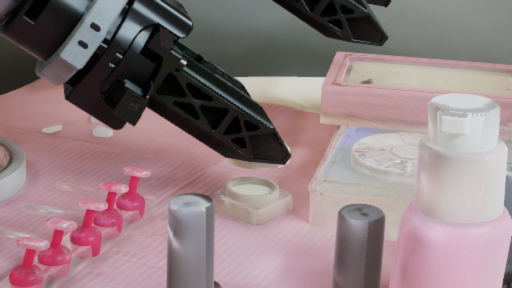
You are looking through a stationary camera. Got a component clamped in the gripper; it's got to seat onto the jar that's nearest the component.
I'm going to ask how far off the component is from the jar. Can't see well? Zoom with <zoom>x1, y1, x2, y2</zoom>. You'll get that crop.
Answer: <zoom>210, 110, 320, 220</zoom>
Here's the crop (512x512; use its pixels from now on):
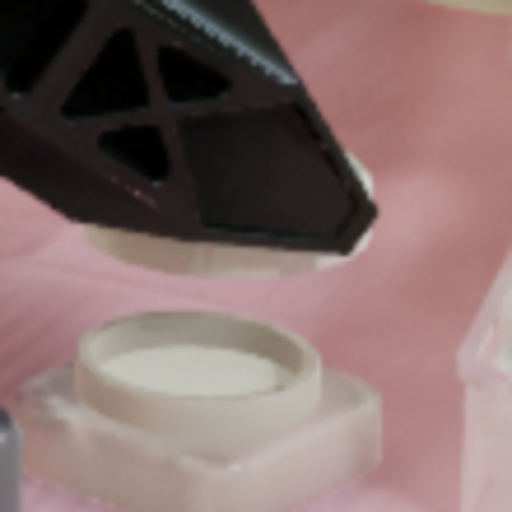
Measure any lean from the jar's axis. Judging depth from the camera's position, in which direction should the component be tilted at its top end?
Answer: Toward the camera's position
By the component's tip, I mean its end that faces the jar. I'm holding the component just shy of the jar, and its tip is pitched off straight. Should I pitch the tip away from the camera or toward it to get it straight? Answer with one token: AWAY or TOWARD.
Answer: AWAY
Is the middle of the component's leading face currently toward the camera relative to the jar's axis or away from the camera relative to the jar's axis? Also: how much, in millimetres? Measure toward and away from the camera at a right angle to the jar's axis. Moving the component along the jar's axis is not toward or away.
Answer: away, 8.5 mm
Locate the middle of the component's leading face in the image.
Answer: (224, 230)
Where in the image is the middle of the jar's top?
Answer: (199, 353)
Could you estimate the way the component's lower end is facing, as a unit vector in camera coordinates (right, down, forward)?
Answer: [-0.01, 0.95, 0.31]
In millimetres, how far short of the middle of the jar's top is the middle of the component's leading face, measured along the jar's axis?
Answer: 10.4 mm
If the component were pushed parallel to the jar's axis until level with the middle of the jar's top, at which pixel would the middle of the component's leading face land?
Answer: (221, 324)
